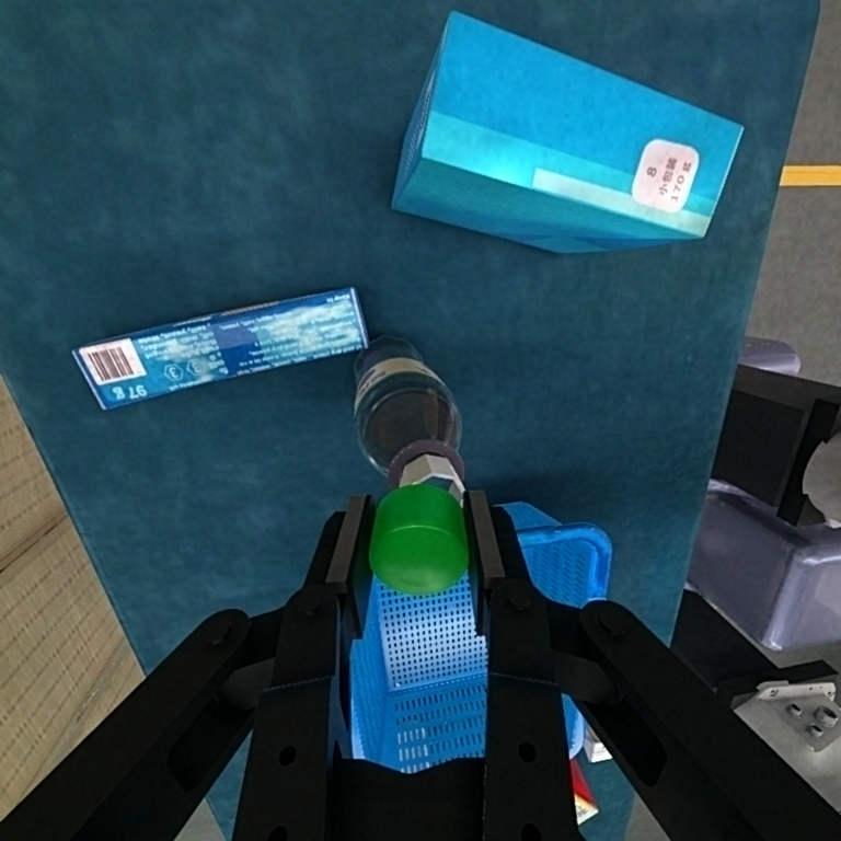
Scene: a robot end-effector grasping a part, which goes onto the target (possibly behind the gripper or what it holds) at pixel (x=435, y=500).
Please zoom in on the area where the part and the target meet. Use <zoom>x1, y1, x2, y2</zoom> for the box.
<zoom>320, 410, 530, 620</zoom>
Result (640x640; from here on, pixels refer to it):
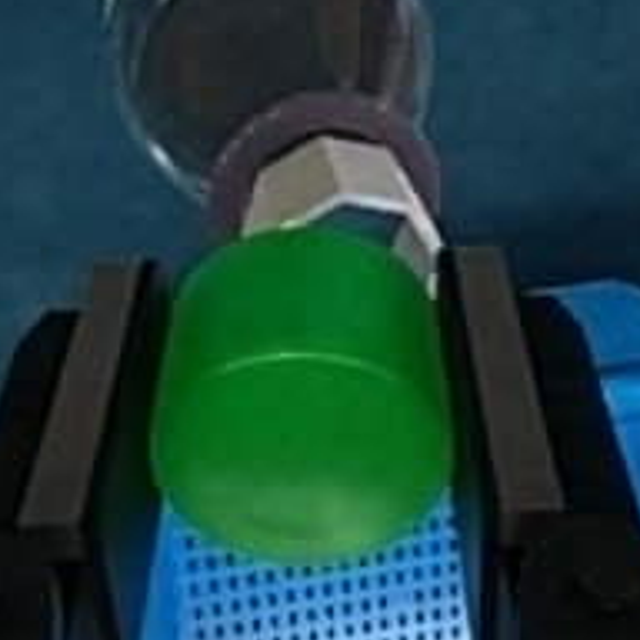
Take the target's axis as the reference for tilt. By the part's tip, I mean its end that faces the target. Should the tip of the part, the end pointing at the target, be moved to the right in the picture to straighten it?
No
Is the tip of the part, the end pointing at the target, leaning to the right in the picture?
Yes
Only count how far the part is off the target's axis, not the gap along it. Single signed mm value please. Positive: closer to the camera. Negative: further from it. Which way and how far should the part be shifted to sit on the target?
-5.1
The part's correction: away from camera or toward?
Away from the camera.
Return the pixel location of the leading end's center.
(304, 338)
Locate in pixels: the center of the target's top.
(352, 278)
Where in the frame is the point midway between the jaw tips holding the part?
(301, 357)
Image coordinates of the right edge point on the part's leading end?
(437, 313)
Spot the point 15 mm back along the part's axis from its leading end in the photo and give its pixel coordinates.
(301, 436)
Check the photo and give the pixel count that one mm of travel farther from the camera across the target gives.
6.6
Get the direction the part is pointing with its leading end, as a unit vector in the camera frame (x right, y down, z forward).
[0.02, -0.43, 0.90]
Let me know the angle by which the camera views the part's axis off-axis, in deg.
40°
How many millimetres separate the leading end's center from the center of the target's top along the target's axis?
16.0 mm
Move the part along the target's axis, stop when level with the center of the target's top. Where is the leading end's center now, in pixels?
(285, 264)
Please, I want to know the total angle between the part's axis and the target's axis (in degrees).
11°
